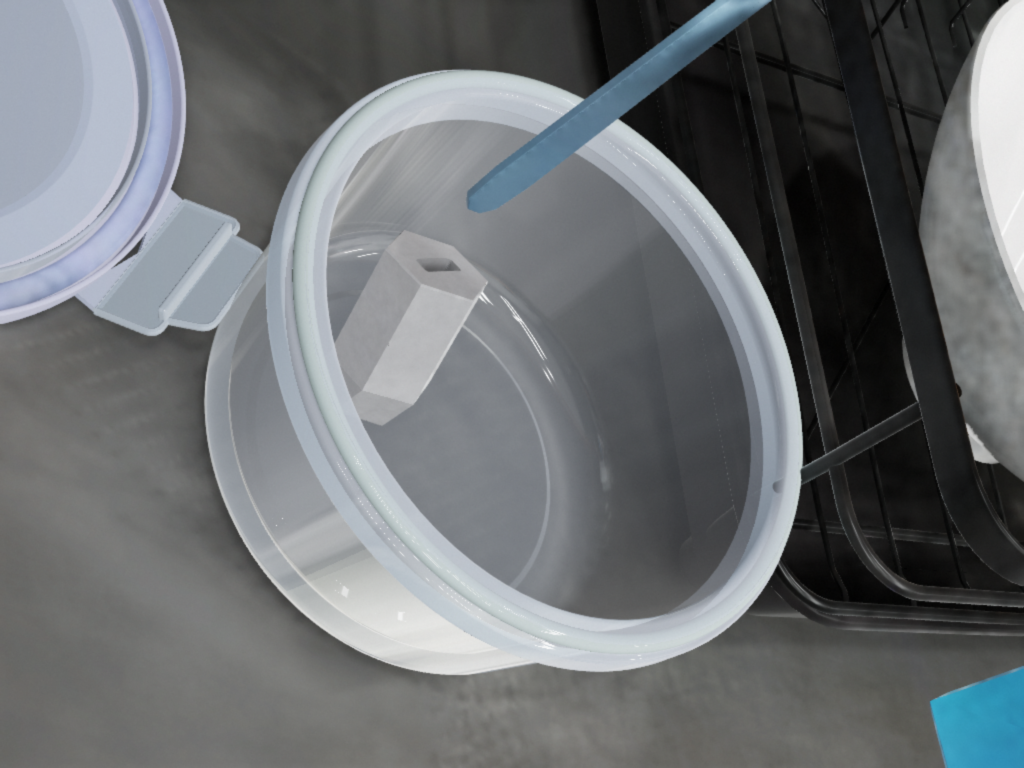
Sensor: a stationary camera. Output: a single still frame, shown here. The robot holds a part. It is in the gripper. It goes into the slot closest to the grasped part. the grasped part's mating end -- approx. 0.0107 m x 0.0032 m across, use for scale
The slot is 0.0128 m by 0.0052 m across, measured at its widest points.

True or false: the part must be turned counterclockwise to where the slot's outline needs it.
True

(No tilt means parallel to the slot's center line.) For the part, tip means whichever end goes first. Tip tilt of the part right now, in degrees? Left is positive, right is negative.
+19.2°

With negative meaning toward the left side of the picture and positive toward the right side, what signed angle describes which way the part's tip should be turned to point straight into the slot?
+19.2°

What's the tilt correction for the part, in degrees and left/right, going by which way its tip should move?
19.2° right

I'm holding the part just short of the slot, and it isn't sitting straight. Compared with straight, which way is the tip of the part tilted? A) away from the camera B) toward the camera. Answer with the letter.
A

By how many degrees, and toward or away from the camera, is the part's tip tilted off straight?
7.0 degrees, away from the camera.

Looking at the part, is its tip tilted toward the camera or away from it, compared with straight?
away
